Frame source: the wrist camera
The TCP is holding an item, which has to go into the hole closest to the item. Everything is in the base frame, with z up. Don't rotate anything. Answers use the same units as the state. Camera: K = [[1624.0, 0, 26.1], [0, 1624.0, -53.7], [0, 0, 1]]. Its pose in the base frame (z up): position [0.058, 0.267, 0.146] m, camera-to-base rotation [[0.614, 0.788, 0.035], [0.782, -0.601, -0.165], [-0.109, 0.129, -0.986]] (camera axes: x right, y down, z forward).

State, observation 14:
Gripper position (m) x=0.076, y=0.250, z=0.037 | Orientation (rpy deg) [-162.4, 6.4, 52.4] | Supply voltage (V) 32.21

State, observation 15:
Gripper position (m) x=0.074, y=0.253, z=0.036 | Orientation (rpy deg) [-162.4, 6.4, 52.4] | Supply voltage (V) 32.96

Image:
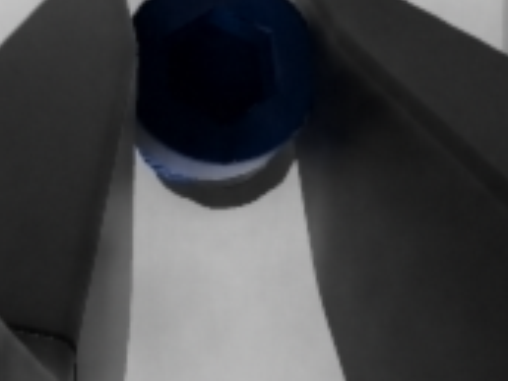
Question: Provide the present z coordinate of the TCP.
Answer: 0.036 m

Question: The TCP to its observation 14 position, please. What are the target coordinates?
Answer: x=0.076, y=0.250, z=0.037

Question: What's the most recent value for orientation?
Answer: [-162.4, 6.4, 52.4]
